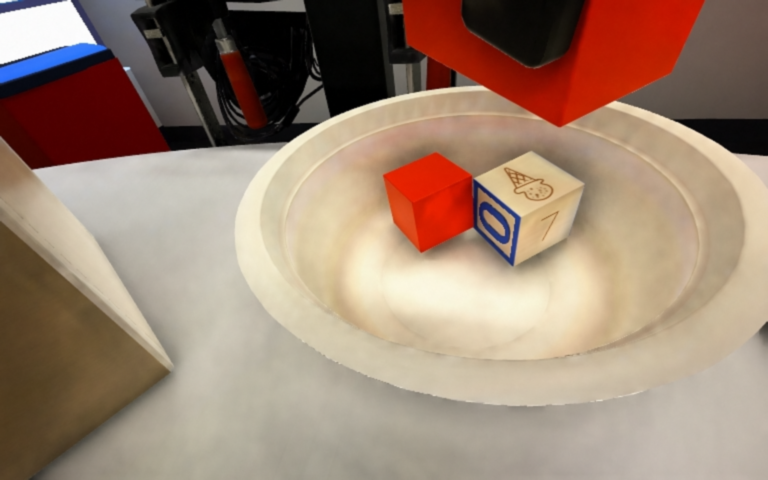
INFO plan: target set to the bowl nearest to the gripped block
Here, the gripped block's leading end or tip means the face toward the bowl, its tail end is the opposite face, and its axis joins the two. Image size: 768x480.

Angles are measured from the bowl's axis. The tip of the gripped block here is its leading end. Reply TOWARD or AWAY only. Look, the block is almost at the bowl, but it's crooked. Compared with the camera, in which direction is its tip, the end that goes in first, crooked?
AWAY
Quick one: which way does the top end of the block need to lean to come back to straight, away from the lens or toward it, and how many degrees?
Away from the lens, 8°
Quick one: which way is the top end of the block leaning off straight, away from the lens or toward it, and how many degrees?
Toward the lens, 8°
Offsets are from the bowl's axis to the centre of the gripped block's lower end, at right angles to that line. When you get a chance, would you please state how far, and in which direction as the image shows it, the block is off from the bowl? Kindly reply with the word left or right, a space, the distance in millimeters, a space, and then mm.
right 10.0 mm
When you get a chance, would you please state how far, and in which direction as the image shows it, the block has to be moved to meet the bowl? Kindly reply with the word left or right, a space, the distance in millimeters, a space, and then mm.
left 10.0 mm
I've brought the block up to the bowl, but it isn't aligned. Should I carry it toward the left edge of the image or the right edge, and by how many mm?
The left edge, 10.0 mm
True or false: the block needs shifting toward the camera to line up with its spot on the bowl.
False
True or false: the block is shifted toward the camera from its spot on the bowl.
True
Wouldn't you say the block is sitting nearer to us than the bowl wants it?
Yes
